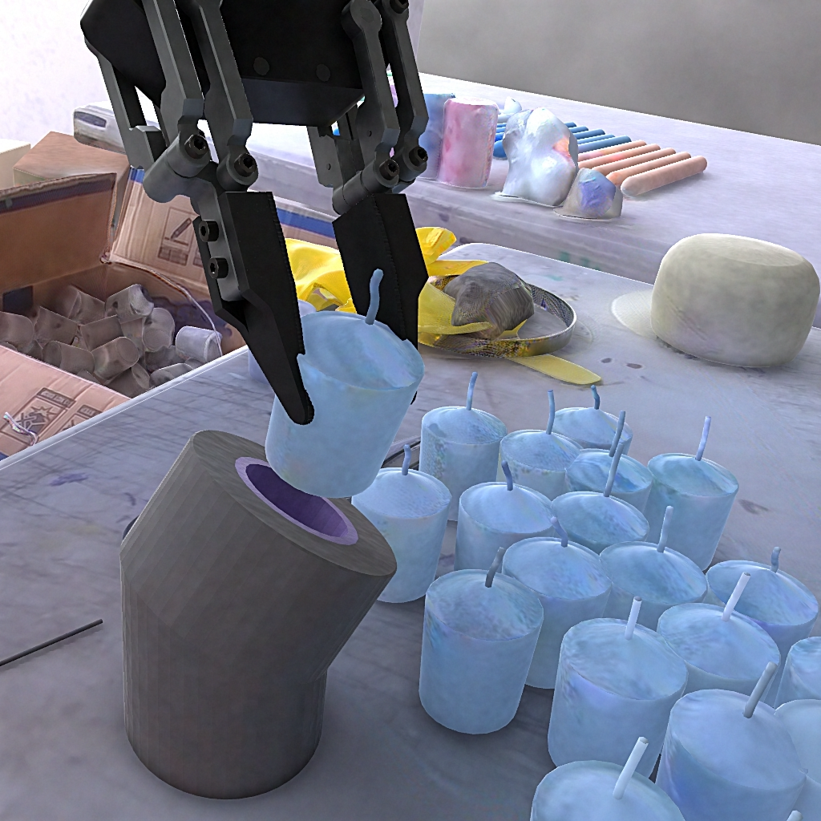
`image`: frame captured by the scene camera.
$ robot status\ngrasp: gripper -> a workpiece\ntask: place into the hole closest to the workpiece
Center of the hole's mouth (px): [297, 499]
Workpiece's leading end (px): [320, 462]
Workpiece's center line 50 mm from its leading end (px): [367, 318]
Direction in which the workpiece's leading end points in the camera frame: [-0.30, 0.78, 0.55]
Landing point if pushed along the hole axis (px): [294, 499]

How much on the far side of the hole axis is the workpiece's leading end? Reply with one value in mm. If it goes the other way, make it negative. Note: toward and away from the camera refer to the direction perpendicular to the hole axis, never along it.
-1.5

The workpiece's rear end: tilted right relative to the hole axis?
No

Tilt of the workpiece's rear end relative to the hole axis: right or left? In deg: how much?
Left, 12°

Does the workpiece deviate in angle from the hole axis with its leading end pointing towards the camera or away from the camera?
Away
